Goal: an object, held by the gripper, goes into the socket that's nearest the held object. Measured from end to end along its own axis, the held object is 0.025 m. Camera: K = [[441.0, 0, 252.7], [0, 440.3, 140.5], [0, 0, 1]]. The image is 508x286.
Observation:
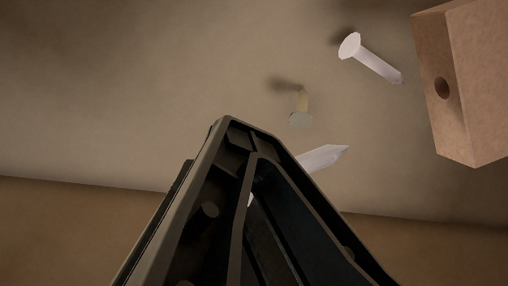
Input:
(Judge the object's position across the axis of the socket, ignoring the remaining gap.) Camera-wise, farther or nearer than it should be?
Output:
Farther

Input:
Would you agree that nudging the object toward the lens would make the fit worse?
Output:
No

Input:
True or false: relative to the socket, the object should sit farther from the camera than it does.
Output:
False

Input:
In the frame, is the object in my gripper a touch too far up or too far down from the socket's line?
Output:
down

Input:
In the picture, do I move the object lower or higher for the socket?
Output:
Move it higher in the picture.
